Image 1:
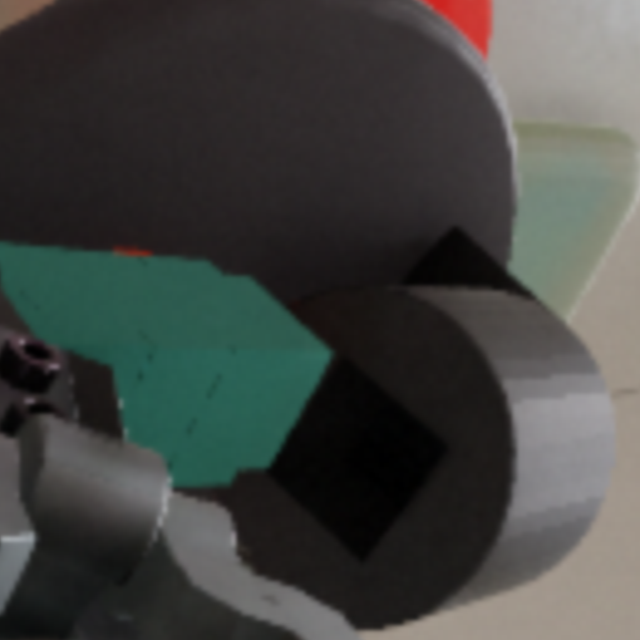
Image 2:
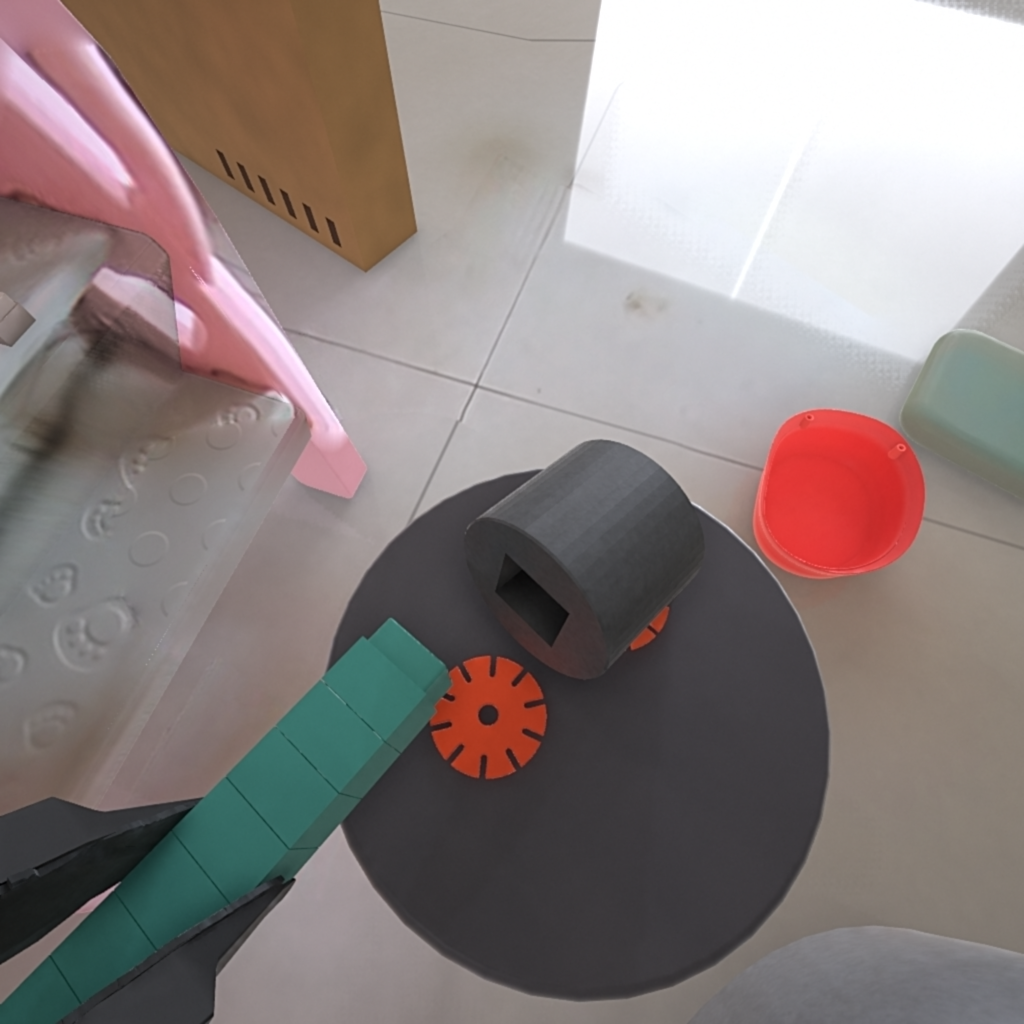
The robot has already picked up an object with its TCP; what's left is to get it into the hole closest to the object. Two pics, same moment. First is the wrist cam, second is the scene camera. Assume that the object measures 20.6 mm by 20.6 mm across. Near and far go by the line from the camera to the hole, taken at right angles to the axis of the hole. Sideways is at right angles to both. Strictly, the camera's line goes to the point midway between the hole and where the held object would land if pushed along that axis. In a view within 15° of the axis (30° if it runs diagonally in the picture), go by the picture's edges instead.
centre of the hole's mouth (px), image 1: [353, 459]
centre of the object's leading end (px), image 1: [258, 371]
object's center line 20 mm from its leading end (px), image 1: [149, 370]
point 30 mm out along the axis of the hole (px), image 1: [243, 472]
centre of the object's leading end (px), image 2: [423, 651]
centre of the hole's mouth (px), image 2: [529, 601]
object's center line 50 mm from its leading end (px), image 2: [261, 827]
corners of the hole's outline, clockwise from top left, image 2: [505, 552], [569, 613], [551, 647], [494, 591]
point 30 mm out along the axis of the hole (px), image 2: [439, 681]
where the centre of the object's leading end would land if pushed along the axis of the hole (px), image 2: [497, 589]
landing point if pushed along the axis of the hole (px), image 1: [352, 368]
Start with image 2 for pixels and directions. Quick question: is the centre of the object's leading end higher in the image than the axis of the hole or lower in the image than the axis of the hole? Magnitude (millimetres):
higher, 7.7 mm
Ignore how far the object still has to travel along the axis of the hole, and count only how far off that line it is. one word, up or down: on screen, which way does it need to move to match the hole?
down
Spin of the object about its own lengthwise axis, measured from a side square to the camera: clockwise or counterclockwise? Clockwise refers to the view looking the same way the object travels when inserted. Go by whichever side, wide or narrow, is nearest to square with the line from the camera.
counterclockwise
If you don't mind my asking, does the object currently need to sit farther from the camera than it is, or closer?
closer
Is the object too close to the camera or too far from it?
Too far
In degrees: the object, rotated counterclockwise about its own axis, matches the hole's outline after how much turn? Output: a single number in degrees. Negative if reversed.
-2.7
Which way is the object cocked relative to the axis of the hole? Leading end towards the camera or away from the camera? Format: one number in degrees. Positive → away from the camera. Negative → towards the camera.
-7.8
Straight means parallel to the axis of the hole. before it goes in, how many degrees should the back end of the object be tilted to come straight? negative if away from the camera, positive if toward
+7.8°
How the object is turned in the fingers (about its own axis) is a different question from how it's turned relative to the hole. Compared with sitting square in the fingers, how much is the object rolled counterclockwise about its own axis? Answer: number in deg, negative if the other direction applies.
0.8
